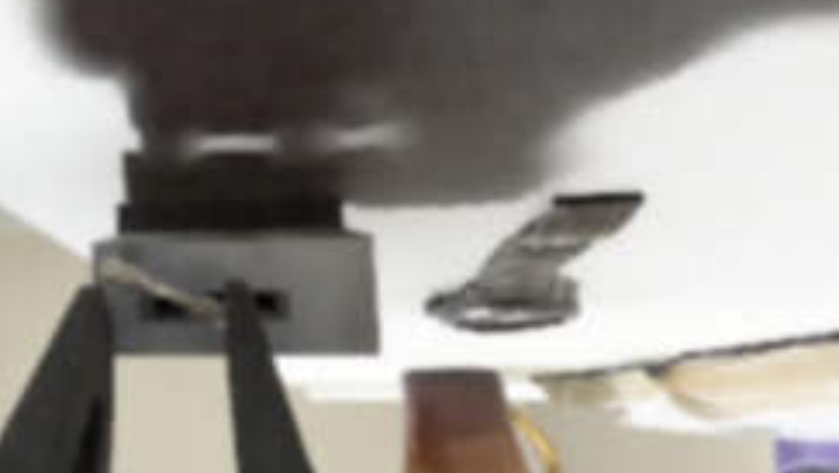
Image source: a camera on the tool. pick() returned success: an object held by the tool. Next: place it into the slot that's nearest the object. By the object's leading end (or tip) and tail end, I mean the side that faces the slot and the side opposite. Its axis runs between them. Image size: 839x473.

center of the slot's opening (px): (212, 306)
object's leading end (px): (168, 290)
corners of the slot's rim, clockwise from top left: (148, 295), (277, 293), (278, 318), (149, 320)
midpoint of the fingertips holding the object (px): (166, 301)
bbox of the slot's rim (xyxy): [148, 293, 278, 320]
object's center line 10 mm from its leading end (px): (162, 292)
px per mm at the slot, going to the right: 6.0
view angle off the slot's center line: 9°
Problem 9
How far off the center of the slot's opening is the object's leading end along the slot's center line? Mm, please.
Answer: Hard to tell when looking along the axis: about 0 to 13 mm. A look from the side would help.
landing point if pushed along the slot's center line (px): (170, 287)
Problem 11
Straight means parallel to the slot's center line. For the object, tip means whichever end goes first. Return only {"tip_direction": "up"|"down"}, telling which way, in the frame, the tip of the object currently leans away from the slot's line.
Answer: {"tip_direction": "down"}
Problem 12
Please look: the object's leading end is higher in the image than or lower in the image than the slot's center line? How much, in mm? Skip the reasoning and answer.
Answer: higher, 3.0 mm
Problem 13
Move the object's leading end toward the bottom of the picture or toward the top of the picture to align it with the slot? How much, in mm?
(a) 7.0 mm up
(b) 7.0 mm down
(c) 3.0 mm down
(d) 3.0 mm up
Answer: c
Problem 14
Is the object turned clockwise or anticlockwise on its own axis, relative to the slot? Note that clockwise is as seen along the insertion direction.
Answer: clockwise
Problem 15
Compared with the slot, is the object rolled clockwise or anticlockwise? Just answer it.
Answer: clockwise
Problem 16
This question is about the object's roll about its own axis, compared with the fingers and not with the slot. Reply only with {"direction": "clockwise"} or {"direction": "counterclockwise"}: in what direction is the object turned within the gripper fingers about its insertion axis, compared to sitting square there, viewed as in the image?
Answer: {"direction": "clockwise"}
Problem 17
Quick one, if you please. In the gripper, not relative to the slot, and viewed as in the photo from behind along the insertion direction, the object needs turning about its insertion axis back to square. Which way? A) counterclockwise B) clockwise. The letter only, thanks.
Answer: A
